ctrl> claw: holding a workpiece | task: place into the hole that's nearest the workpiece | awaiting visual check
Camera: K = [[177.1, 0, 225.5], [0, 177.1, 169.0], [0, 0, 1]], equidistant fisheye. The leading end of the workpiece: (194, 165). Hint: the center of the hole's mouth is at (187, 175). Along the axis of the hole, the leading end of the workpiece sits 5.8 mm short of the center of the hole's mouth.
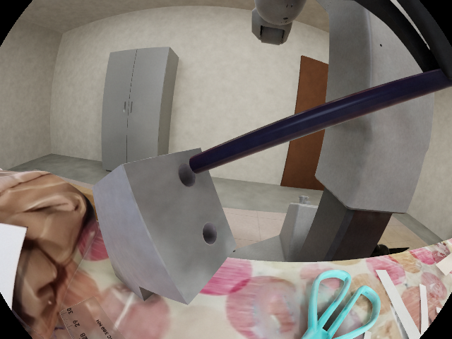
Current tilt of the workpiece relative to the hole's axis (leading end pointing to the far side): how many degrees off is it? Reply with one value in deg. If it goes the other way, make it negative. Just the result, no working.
-1.7
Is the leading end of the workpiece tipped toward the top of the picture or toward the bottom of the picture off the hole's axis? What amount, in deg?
down, 0.9°
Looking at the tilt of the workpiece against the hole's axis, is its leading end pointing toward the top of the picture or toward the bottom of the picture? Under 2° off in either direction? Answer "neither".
neither
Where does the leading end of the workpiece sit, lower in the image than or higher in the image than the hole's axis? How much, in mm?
higher, 3.1 mm
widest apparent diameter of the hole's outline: 23 px
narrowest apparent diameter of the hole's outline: 16 px
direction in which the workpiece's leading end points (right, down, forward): [-0.84, 0.29, 0.47]
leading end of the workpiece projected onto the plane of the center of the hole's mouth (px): (185, 168)
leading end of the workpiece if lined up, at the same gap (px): (196, 172)
